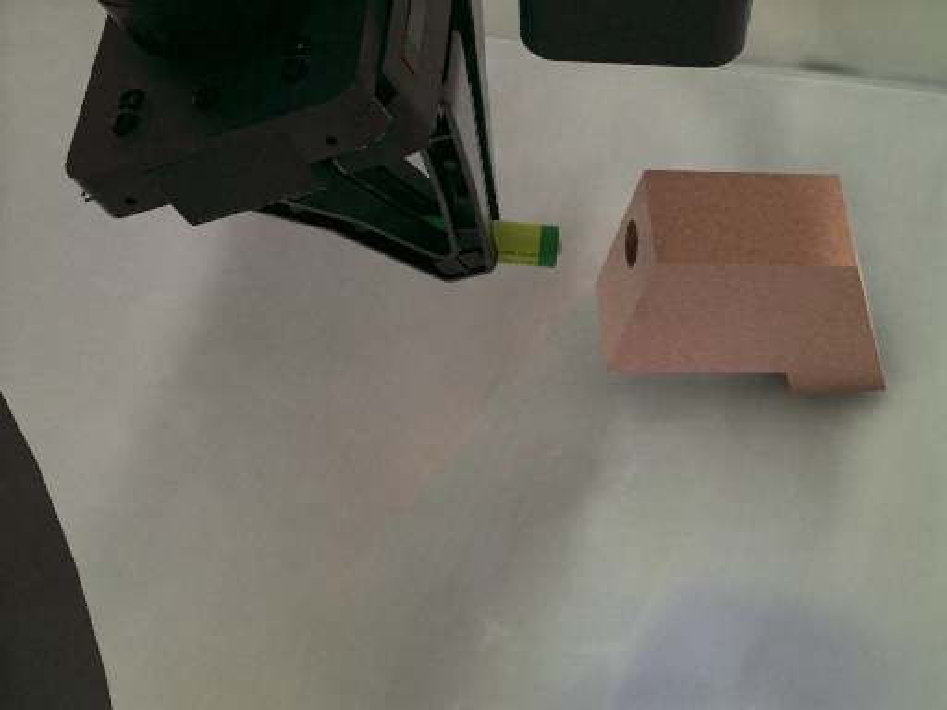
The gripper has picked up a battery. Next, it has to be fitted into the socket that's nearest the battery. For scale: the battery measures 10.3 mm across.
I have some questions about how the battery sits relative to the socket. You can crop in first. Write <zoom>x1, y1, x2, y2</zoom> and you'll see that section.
<zoom>440, 120, 690, 370</zoom>
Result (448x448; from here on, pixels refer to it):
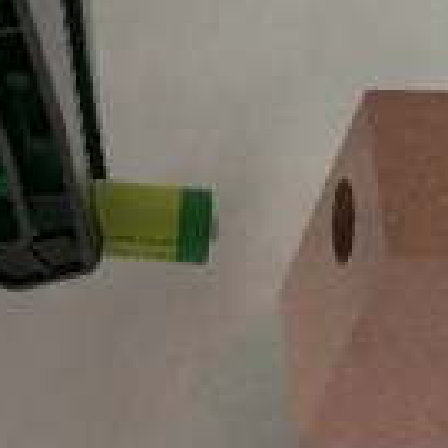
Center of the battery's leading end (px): (218, 228)
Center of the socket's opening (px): (343, 221)
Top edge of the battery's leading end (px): (221, 190)
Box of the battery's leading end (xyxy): [214, 190, 222, 266]
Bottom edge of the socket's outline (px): (342, 265)
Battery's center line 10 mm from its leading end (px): (142, 221)
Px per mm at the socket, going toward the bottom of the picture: 7.7
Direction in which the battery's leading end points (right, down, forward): [1.00, 0.09, -0.01]
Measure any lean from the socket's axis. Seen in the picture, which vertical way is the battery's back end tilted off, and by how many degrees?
Up, 4°
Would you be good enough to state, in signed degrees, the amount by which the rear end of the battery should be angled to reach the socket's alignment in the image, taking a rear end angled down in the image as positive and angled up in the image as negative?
+4°
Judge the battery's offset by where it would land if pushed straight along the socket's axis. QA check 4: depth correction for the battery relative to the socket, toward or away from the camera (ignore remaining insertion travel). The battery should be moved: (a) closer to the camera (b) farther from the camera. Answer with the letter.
a
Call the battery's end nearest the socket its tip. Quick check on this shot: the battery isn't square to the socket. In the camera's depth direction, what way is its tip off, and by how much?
Toward the camera, 11°
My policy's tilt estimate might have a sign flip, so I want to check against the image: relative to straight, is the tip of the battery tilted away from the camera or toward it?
The tip is tilted toward the camera.
